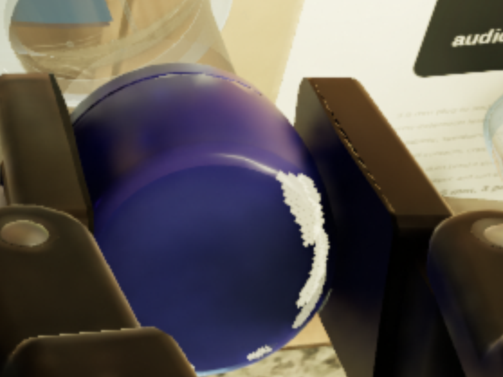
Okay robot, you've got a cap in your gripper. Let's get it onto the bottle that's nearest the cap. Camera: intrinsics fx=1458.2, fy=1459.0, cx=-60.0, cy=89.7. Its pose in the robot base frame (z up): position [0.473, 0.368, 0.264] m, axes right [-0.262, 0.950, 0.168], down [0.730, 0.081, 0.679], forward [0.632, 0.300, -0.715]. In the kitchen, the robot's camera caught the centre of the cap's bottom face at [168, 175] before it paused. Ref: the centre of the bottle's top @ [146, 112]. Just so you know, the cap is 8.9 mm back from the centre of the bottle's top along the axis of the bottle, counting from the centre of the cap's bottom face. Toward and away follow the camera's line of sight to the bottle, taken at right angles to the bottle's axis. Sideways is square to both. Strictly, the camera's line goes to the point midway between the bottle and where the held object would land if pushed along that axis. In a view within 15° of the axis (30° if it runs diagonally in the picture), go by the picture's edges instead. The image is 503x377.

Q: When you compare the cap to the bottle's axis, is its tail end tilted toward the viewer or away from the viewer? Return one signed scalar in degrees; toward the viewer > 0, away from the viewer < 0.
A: 21

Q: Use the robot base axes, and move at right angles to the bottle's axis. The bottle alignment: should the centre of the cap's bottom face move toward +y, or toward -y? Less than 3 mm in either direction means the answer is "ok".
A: ok

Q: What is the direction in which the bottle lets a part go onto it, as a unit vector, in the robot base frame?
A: [0.00, 0.00, -1.00]

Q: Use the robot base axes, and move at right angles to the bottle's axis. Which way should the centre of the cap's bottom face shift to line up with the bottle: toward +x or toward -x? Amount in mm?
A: 1.7 mm -x

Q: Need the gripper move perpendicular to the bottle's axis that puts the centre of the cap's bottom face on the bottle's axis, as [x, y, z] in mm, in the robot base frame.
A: [-1.7, -0.8, 0.0]

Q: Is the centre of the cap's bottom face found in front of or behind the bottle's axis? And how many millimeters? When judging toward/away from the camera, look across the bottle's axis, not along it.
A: 1.8 mm behind

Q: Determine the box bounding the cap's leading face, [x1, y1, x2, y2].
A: [42, 58, 293, 284]

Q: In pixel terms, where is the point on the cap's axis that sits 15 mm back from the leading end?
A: [193, 239]

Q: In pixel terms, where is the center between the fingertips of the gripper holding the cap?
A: [170, 145]

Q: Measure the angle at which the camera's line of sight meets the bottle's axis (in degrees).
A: 48

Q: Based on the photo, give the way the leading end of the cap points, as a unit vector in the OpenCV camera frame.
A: [-0.04, -0.40, 0.91]

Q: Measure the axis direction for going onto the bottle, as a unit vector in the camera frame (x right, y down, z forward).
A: [-0.17, -0.68, 0.71]

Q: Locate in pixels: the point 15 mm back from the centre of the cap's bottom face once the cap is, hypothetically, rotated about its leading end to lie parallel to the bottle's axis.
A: [206, 274]

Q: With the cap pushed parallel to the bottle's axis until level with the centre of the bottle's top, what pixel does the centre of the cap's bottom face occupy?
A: [147, 122]
